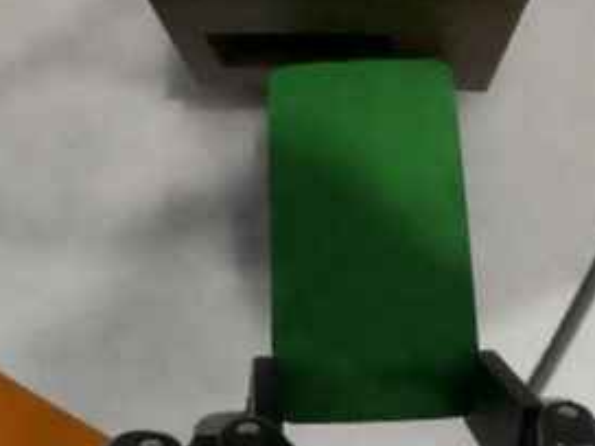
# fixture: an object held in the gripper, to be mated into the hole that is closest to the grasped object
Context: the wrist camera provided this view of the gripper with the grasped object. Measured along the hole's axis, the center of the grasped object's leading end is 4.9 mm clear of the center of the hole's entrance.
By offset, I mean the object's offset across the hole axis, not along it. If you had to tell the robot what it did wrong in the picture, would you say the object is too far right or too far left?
I'd say it's too far right.
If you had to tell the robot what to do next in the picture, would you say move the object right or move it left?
I'd say move it left.
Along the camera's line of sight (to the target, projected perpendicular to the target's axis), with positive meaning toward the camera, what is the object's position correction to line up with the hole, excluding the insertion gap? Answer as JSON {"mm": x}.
{"mm": 5.8}
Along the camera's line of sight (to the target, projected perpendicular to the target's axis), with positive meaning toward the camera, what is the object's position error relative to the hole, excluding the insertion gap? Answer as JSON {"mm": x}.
{"mm": -5.8}
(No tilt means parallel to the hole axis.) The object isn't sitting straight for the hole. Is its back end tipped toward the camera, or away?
Toward
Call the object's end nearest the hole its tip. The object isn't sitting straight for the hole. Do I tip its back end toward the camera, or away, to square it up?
Away
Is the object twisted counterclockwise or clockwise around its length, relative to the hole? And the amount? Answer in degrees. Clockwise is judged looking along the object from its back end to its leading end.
0 degrees
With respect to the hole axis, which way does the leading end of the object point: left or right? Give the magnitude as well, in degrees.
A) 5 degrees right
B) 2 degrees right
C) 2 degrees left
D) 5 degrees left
D
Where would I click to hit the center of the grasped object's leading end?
x=359, y=76
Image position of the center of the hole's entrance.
x=300, y=50
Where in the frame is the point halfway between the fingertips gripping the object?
x=373, y=380
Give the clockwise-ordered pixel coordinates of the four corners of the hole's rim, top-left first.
x=203, y=33, x=394, y=34, x=390, y=69, x=219, y=67
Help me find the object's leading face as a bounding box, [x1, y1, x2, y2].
[276, 57, 442, 95]
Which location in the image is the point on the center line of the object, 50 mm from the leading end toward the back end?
x=369, y=232
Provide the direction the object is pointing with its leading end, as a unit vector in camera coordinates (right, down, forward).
[-0.03, -0.98, 0.18]
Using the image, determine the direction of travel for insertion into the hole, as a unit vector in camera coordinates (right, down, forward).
[0.06, -0.99, 0.14]
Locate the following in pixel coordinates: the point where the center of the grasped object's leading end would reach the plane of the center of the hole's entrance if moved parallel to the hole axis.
x=359, y=62
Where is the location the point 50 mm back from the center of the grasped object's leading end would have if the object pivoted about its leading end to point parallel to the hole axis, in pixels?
x=354, y=233
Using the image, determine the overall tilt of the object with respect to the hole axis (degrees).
5 degrees
